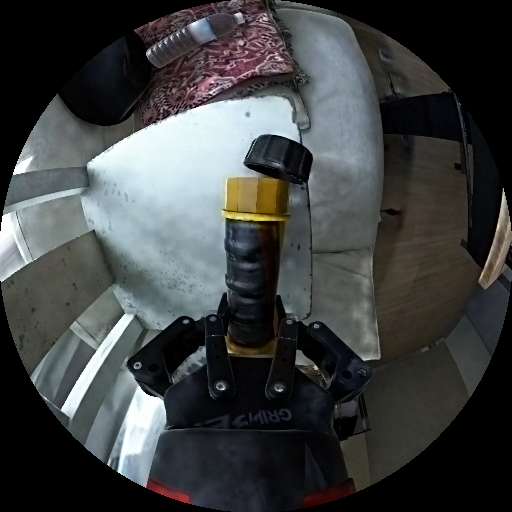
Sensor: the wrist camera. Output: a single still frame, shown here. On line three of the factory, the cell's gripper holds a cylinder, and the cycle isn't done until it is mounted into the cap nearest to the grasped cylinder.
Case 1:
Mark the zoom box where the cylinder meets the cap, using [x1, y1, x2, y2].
[100, 80, 410, 390]
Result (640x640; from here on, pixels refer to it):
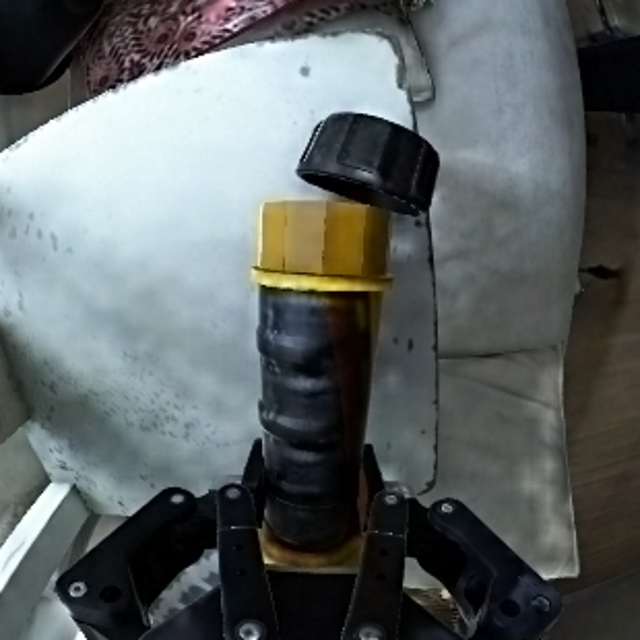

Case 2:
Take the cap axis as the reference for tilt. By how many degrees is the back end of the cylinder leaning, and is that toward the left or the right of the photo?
15°, toward the right.

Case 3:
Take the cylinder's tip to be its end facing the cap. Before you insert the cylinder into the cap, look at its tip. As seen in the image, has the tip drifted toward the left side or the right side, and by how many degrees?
The left side, 15 degrees

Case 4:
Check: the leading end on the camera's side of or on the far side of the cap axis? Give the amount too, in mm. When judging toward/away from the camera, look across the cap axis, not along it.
Hard to tell from this view: somewhere between 20.0 mm to the camera's side and 4.0 mm to the far side. A closer look or another angle would help.

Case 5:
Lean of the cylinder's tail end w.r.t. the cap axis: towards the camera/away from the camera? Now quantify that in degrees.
0°
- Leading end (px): (326, 208)
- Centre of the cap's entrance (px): (360, 194)
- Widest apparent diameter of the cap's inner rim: 125 px
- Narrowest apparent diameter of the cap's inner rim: 17 px
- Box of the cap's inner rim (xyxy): [301, 173, 420, 216]
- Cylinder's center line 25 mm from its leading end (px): (322, 278)
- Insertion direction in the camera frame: [0.30, -0.89, -0.33]
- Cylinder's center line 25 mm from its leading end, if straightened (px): (305, 275)
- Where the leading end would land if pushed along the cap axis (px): (335, 181)
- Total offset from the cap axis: 16.1 mm
